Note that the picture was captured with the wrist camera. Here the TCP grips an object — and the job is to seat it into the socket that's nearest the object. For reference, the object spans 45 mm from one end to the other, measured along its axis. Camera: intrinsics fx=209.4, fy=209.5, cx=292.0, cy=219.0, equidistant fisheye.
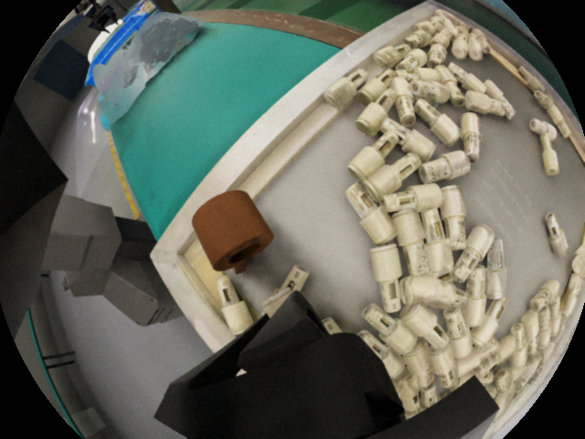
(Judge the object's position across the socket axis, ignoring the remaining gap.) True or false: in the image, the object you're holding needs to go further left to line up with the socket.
True
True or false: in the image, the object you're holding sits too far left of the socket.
False
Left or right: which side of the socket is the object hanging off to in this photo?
right
